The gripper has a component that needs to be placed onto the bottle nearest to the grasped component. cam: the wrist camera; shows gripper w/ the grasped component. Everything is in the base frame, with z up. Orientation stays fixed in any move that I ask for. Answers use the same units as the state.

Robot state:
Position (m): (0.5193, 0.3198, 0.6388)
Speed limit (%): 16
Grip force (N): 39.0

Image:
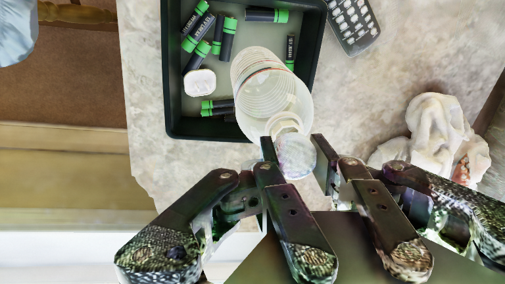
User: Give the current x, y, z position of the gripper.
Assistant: (0.5193, 0.3198, 0.6388)
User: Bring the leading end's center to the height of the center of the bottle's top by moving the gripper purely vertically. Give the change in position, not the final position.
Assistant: (0.0000, 0.0000, -0.0200)
